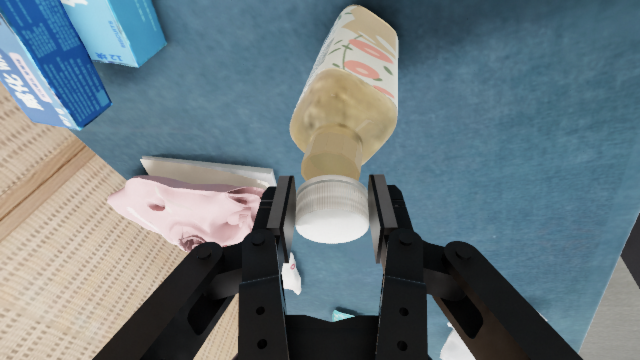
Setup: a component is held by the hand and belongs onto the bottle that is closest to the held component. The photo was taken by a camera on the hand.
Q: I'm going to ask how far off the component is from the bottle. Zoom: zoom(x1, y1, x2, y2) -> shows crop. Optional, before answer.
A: zoom(270, 150, 390, 270)
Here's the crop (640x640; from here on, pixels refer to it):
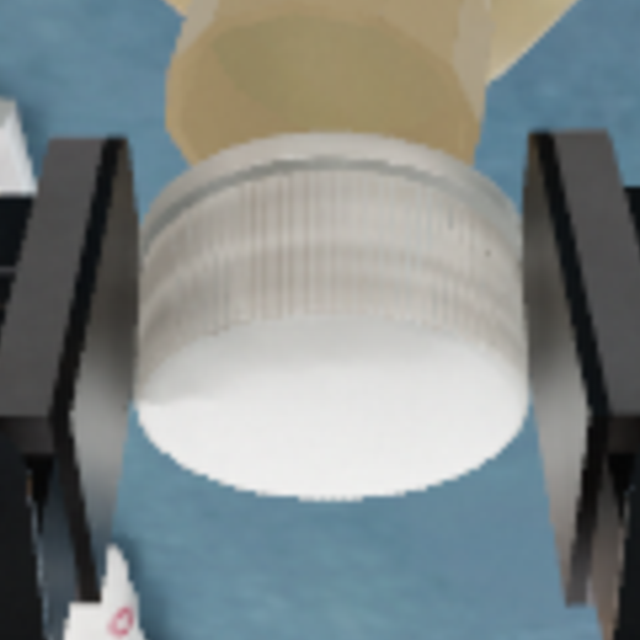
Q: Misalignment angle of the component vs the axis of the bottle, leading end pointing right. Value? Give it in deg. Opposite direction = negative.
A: -10
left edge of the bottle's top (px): (162, 92)
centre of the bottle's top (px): (319, 126)
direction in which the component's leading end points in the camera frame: [0.02, -0.79, 0.61]
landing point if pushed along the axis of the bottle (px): (344, 176)
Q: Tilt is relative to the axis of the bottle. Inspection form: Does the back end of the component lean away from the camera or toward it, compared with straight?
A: The back end leans 6° away from the camera.
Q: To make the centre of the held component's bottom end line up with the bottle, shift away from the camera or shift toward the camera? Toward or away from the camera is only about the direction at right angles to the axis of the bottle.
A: toward
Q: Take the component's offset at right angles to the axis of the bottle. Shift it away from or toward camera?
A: Toward
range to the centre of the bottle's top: 15.8 cm
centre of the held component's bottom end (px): (329, 249)
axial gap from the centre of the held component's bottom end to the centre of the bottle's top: 10.1 mm
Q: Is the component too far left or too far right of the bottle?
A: right
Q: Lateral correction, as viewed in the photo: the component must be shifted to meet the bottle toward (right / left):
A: Left
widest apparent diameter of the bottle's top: 318 px
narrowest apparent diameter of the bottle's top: 225 px
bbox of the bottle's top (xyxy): [164, 3, 477, 235]
